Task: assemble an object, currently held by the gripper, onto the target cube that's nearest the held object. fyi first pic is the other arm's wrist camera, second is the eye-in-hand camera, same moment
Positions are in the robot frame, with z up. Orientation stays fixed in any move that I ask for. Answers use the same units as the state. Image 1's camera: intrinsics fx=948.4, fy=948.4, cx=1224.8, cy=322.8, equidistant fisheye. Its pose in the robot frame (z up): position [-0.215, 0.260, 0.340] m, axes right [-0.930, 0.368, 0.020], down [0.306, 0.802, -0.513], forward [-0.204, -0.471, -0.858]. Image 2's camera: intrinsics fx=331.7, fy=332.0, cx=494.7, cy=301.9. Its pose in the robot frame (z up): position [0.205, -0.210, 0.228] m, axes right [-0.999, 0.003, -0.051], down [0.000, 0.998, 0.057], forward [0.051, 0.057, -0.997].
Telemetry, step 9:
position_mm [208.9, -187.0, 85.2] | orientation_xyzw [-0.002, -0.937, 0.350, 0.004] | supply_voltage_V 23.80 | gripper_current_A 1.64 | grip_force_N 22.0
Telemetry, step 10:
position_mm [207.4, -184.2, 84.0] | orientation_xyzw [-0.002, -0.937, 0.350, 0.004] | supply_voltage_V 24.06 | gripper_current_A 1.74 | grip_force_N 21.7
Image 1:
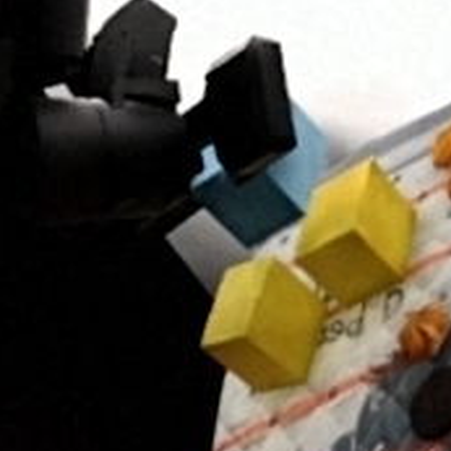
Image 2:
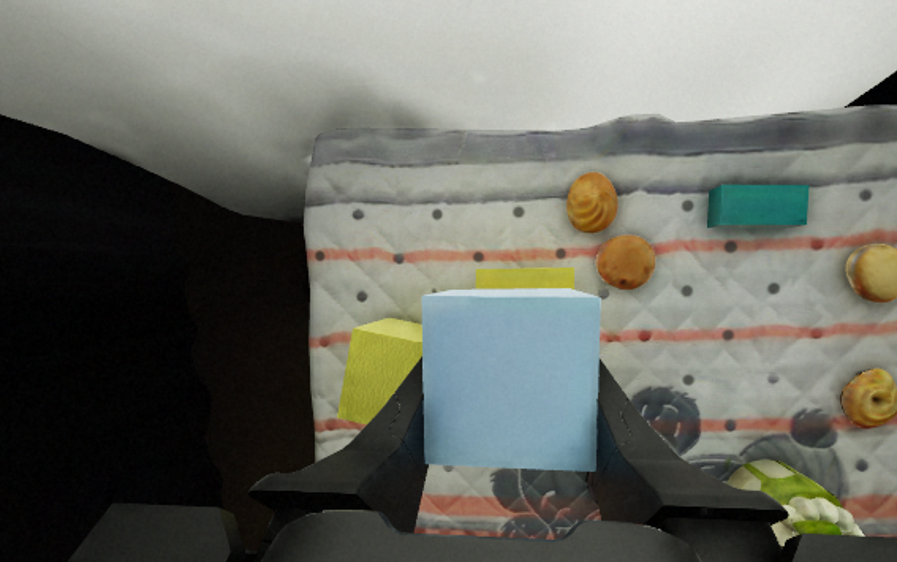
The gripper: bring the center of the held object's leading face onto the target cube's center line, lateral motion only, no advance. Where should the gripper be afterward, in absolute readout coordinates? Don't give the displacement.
[199.2, -196.7, 84.0]

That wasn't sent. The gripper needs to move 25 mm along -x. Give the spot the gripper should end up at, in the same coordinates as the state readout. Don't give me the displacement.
[182.4, -184.2, 84.0]
